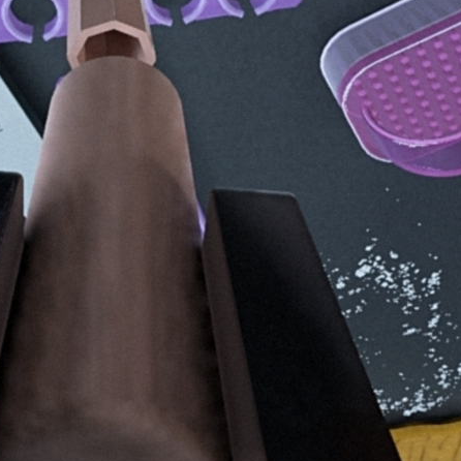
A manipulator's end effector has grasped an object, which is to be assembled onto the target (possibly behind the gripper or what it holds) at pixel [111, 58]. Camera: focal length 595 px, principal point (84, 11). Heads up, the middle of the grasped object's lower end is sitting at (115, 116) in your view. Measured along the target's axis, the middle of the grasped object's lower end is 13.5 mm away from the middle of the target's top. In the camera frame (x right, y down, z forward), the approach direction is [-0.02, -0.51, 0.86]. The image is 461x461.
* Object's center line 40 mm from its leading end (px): (107, 399)
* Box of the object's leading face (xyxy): [50, 56, 182, 172]
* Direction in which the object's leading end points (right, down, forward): [0.06, -0.35, 0.93]
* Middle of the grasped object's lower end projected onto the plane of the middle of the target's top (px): (110, 58)
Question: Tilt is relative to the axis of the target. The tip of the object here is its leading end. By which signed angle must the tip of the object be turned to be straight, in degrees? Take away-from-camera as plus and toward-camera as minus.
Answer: -11°
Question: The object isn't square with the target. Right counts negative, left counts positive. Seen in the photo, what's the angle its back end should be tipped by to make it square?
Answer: -3°
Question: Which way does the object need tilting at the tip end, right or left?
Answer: Left
